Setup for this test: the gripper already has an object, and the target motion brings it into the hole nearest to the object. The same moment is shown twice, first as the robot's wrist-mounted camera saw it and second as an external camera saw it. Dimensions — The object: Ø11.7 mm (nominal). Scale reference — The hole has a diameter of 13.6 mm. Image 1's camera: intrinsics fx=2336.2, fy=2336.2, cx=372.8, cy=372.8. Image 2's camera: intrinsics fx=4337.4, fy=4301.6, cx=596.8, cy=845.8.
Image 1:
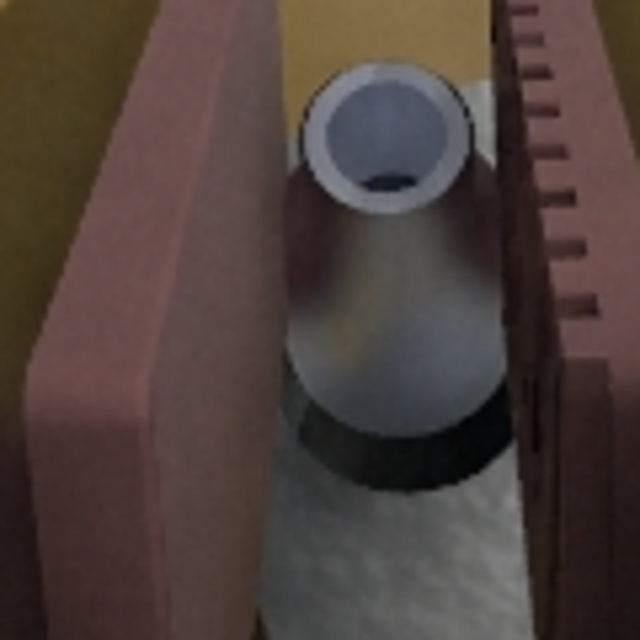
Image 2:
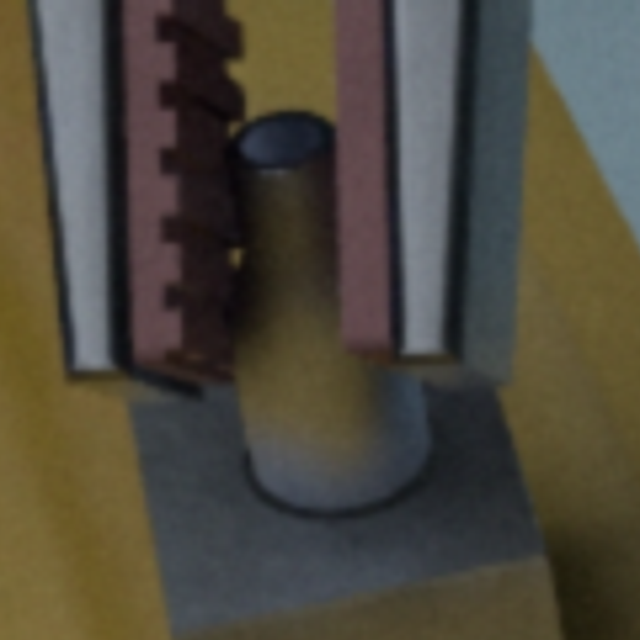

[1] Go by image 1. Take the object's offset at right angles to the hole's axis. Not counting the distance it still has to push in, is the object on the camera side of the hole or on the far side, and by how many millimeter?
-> On the far side, 1.7 mm.
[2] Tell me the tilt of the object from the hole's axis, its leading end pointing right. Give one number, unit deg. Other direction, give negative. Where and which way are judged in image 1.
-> 0
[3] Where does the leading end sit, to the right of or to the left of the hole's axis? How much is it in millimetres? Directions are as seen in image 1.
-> left, 0.2 mm
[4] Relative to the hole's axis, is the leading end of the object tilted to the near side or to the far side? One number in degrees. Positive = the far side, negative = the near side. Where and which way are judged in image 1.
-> 2
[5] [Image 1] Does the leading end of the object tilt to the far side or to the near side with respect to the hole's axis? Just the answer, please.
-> far side
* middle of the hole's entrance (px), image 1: [406, 367]
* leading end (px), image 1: [401, 329]
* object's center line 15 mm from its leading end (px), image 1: [393, 224]
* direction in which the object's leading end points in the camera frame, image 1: [0.04, 0.30, 0.95]
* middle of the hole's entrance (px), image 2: [345, 453]
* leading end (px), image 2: [342, 456]
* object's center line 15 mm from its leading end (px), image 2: [306, 272]
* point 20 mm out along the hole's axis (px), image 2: [296, 211]
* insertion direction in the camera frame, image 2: [0.11, 0.71, 0.70]
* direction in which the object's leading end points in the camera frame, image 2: [0.11, 0.73, 0.68]
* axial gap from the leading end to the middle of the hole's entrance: 1.1 mm
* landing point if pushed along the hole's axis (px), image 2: [345, 469]
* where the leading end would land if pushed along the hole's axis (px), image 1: [401, 336]
